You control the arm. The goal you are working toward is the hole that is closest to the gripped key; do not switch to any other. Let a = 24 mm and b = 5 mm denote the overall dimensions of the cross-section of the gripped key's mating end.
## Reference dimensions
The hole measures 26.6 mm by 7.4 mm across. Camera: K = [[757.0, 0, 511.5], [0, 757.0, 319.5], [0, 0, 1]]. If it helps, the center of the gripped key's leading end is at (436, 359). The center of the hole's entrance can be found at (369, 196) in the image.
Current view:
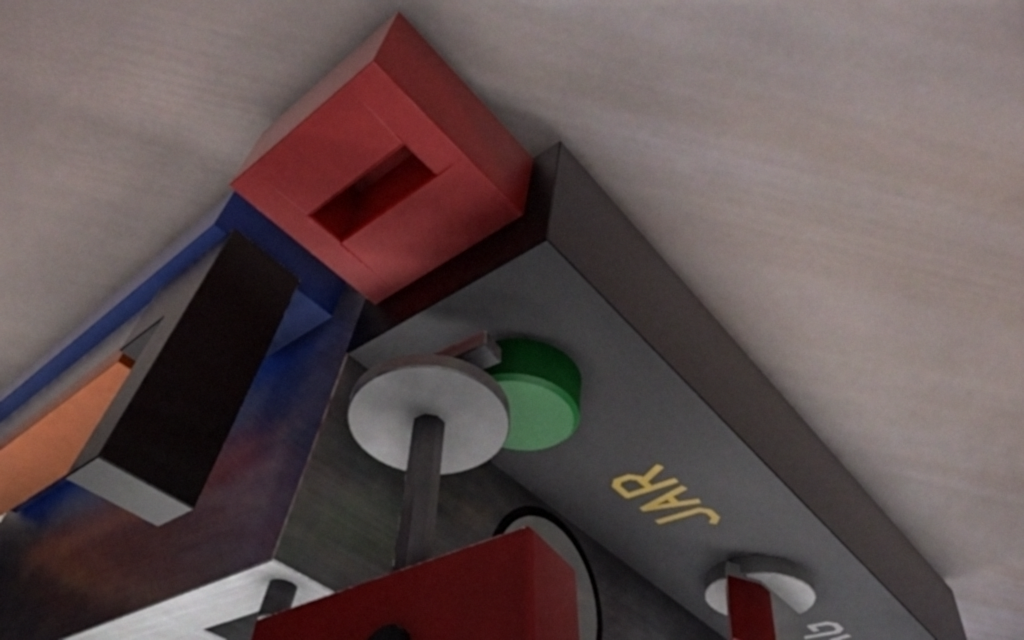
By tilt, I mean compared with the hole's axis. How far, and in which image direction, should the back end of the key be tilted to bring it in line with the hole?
4° to the left
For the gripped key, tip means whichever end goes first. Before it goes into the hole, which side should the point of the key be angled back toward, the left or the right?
It should be angled back toward the right.
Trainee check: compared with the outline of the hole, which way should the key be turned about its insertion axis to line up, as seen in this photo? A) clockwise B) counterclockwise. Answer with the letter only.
B
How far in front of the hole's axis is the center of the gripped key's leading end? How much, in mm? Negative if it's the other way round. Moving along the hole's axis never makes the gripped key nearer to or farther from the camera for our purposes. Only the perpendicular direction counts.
-8
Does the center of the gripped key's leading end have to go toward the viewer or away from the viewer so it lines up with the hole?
Toward
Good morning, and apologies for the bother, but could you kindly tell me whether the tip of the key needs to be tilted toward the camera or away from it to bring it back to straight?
Toward
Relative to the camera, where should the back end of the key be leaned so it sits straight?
Away from the camera
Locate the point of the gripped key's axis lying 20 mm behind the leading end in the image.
(425, 449)
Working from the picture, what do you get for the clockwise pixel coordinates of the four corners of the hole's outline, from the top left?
(309, 216), (403, 145), (434, 175), (339, 241)
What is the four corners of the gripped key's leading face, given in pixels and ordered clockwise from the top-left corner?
(375, 376), (486, 324), (500, 341), (390, 391)
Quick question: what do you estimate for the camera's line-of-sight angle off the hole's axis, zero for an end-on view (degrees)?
40
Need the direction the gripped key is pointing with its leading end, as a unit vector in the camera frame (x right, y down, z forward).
[0.01, -0.65, 0.76]
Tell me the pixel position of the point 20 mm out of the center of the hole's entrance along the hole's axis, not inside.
(340, 266)
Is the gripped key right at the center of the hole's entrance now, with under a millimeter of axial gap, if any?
No
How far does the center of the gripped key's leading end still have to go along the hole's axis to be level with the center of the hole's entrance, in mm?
26 mm
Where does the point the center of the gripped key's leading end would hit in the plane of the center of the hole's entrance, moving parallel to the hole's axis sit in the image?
(461, 260)
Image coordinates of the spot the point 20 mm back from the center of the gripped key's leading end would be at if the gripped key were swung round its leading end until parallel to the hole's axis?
(412, 454)
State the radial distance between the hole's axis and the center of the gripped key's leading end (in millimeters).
22
